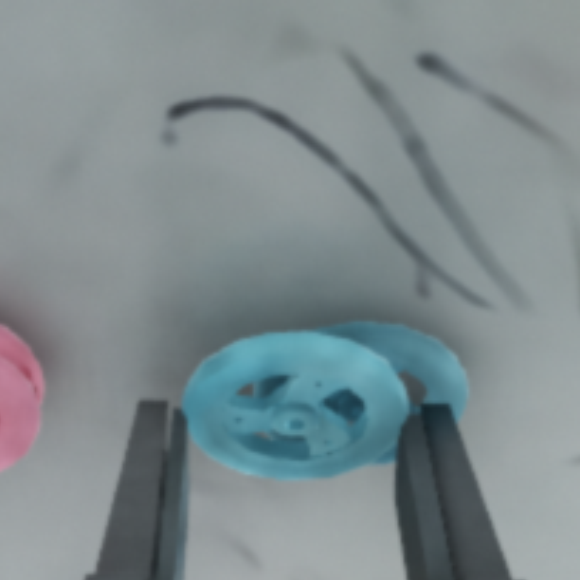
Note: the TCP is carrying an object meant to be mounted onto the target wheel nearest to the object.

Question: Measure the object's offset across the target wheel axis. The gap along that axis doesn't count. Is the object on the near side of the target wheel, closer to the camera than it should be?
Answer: Yes

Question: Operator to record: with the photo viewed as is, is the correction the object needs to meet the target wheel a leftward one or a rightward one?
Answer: Rightward

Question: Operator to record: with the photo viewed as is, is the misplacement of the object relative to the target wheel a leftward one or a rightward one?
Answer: Leftward
